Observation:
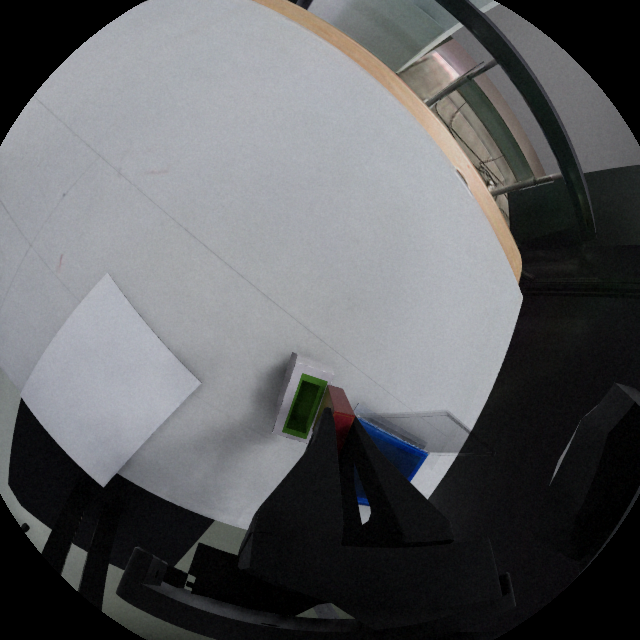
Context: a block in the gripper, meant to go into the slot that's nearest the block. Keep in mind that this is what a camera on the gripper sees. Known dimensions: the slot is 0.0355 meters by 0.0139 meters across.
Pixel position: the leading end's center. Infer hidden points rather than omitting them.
[327, 408]

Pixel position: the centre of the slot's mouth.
[304, 407]

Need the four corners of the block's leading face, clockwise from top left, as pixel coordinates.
[327, 383], [342, 388], [327, 431], [312, 428]

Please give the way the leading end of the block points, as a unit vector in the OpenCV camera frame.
[-0.05, -0.04, 1.00]

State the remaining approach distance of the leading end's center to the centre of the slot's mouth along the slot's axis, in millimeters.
4.7 mm

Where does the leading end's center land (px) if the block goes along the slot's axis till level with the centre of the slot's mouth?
[326, 406]

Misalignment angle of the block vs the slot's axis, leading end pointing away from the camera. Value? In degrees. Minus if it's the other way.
-1
